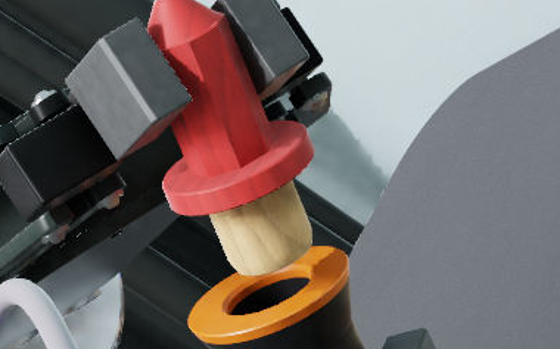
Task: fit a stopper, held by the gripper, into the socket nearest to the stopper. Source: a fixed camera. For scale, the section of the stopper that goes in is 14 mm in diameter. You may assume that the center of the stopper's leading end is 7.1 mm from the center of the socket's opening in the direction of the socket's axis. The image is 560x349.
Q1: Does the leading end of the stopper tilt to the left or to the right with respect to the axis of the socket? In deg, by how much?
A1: Left, 1°
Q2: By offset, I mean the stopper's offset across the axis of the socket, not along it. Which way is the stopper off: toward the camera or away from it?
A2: Toward the camera, 7 mm.
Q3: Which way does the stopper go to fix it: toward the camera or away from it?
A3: Away from the camera, 7 mm.
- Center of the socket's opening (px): (267, 289)
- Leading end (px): (275, 256)
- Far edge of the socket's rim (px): (261, 274)
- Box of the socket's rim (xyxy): [225, 266, 309, 313]
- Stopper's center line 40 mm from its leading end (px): (180, 28)
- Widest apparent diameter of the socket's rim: 92 px
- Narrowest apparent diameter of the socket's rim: 32 px
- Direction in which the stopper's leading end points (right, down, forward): [0.36, 0.87, 0.35]
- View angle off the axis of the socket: 69°
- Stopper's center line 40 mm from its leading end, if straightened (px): (175, 29)
